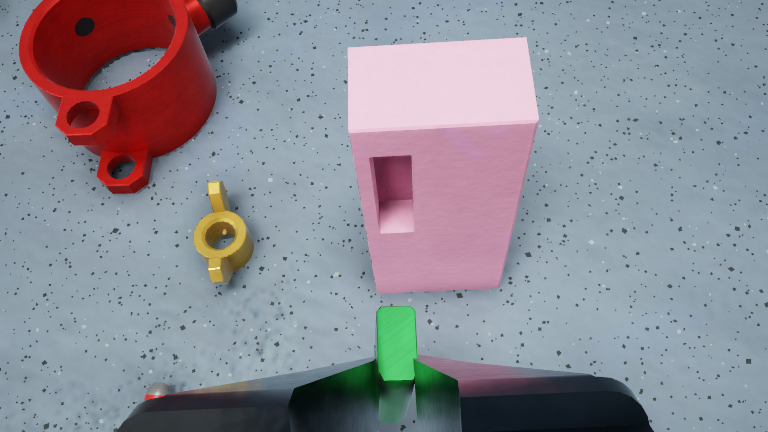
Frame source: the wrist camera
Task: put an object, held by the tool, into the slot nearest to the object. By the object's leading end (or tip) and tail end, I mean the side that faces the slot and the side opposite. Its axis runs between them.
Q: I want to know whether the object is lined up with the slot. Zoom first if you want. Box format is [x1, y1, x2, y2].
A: [150, 72, 510, 432]
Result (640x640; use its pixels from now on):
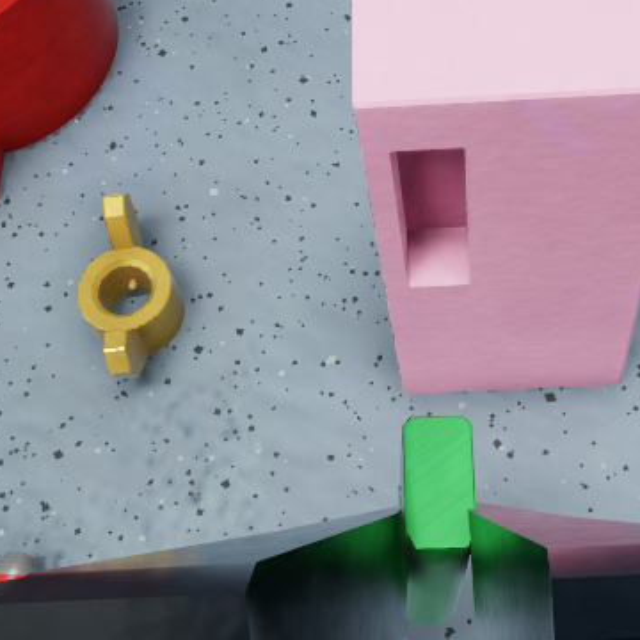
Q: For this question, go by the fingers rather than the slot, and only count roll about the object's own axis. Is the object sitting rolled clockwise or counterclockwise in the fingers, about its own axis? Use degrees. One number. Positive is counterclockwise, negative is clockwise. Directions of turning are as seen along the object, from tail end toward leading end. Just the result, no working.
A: -6
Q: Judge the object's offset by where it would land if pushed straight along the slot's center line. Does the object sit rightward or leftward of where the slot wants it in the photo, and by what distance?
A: Leftward, 1.9 mm
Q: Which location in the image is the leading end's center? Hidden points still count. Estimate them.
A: (430, 465)
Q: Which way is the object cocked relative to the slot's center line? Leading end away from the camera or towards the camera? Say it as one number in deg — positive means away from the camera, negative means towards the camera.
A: 0
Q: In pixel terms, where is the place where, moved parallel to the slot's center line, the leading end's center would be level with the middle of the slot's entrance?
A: (422, 228)
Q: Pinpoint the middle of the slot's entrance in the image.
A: (433, 224)
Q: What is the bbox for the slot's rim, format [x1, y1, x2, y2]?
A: [389, 147, 470, 287]
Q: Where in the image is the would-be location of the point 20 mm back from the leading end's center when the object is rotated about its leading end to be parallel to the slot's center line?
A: (434, 592)
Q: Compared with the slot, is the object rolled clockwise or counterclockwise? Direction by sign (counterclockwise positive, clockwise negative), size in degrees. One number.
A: -5
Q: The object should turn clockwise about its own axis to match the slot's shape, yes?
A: No
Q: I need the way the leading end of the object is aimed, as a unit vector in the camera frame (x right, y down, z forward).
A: [-0.03, -0.89, 0.46]
